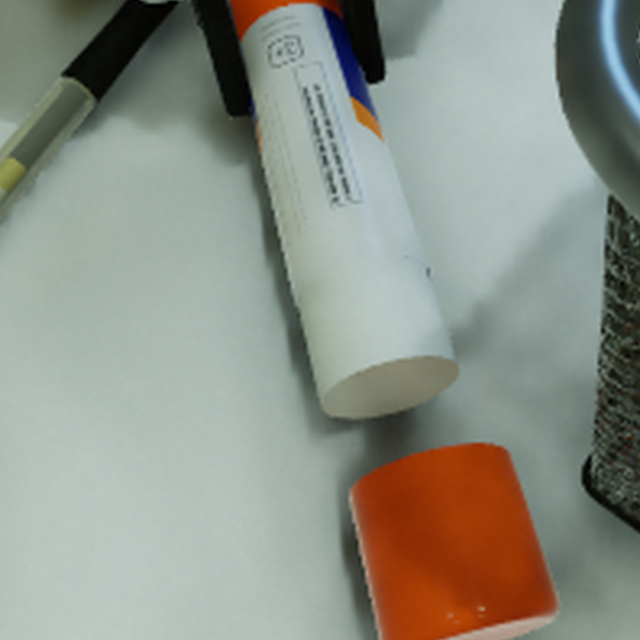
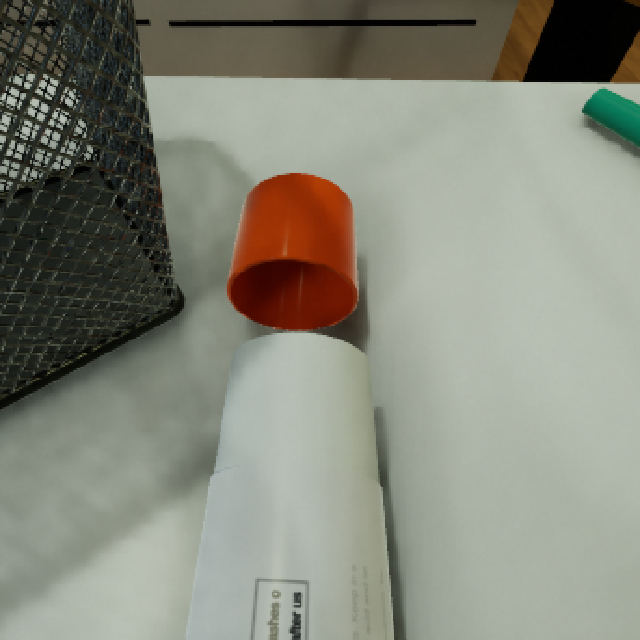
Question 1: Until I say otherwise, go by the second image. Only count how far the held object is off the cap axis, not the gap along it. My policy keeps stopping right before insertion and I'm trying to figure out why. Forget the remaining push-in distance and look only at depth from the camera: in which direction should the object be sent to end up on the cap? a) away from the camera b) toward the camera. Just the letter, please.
a

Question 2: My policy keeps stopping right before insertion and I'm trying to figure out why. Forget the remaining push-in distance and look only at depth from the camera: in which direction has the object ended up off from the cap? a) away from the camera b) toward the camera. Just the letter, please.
b

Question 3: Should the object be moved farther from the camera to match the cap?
Yes

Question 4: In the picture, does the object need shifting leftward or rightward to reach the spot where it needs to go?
It needs shifting leftward.

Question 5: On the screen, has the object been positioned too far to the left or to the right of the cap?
It has been positioned too far to the right.
